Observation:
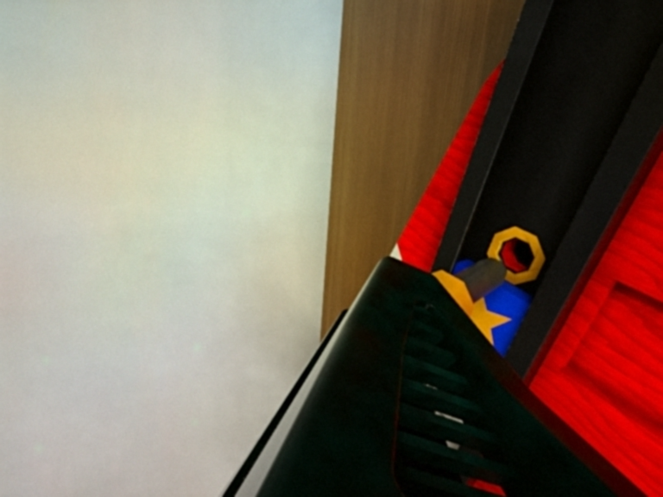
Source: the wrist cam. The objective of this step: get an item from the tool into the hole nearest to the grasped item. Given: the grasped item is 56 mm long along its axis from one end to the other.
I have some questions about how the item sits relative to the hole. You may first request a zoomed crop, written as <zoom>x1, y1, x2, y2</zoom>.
<zoom>450, 210, 610, 370</zoom>
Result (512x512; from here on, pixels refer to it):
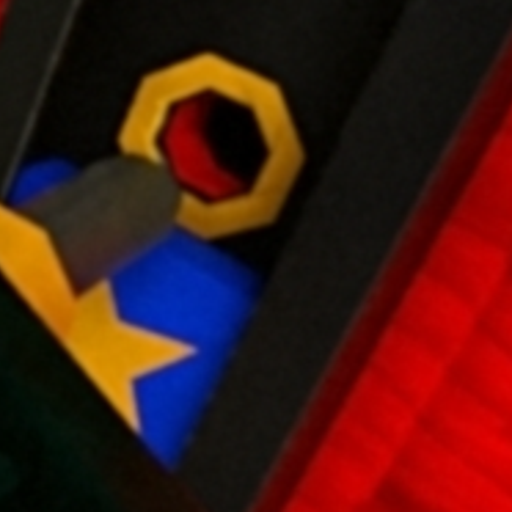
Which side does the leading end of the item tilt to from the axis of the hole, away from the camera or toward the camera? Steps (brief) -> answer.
Leading end at [146, 190]
20 mm back along its center line: [44, 252]
If it were straight, that would be at [27, 225]
The difference has a component of 6.0 px toward the camera
At about 9.34 px/mm, that's 6.0 / 9.34 = 0.6 mm
Its tail end leans asin(0.6 / 20) = 2° that way, so its leading end points away from the camera
So: Away
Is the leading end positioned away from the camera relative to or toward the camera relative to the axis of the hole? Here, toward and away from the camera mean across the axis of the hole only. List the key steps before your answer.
Leading end at [146, 190], hole at [206, 147]
Gap along the axis ≈ 9.5 mm
Pushed straight in, it lands at [194, 176]
Its miss has a component of 21.1 px away from the camera
Scale that way ≈ 9.16 px/mm
Offset = 21.1 / 9.16 = 2.3 mm
So: Away
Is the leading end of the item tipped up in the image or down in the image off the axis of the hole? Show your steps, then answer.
Leading end at [146, 190]
20 mm back along its center line: [44, 252]
If it were straight, that would be at [27, 225]
The difference has a component of 30.5 px down in the image
At about 11.29 px/mm, that's 30.5 / 11.29 = 2.7 mm
Its tail end leans asin(2.7 / 20) = 8° that way, so its leading end points up in the image
So: Up
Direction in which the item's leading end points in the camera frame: [0.73, -0.24, 0.64]
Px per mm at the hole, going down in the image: 9.8
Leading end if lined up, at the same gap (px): [157, 160]
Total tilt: 8°
